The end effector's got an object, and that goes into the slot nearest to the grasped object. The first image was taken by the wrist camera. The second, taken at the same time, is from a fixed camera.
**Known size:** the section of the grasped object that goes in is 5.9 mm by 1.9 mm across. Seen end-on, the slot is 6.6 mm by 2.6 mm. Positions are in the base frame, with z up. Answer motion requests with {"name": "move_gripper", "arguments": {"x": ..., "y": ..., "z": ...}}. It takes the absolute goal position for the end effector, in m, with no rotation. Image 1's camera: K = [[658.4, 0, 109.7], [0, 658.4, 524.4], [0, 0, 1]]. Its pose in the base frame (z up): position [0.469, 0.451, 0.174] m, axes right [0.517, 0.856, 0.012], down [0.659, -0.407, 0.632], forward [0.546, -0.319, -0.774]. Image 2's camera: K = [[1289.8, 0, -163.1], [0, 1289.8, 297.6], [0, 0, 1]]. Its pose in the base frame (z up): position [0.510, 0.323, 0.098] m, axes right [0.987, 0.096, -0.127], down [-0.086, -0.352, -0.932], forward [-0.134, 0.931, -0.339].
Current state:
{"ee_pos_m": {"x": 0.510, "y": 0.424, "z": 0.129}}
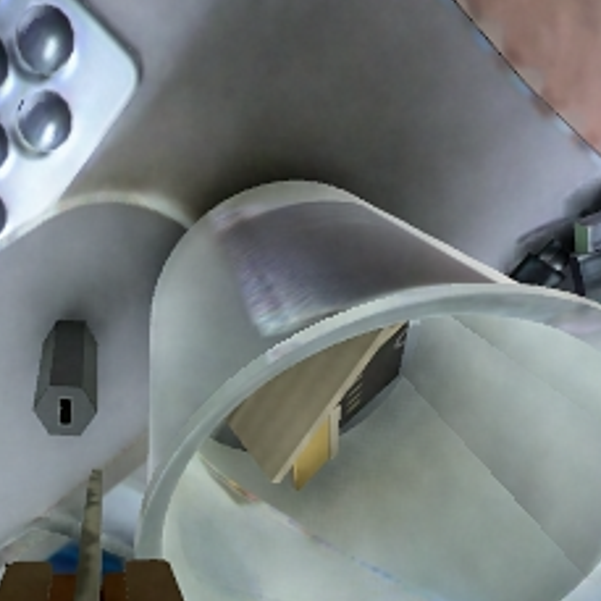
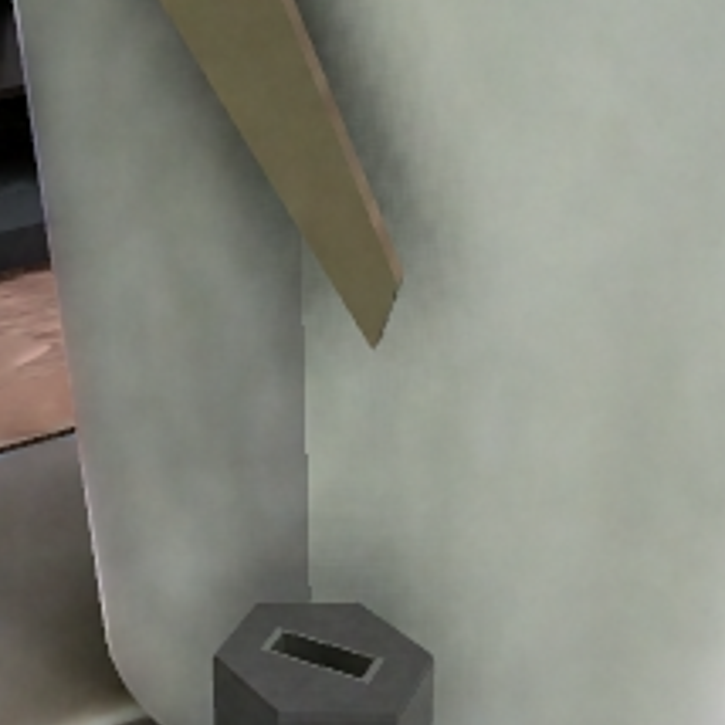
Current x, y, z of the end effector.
{"x": 0.510, "y": 0.424, "z": 0.129}
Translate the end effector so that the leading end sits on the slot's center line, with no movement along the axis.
{"name": "move_gripper", "arguments": {"x": 0.505, "y": 0.419, "z": 0.129}}
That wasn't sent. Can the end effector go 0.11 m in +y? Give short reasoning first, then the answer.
Now at {"x": 0.510, "y": 0.424, "z": 0.129}
Move by {"x": 0.000, "y": 0.110, "z": 0.000}
x: 0.510 + 0.000 = 0.510
y: 0.424 + 0.110 = 0.534
z: 0.129 + 0.000 = 0.129
Final answer: {"name": "move_gripper", "arguments": {"x": 0.510, "y": 0.534, "z": 0.129}}
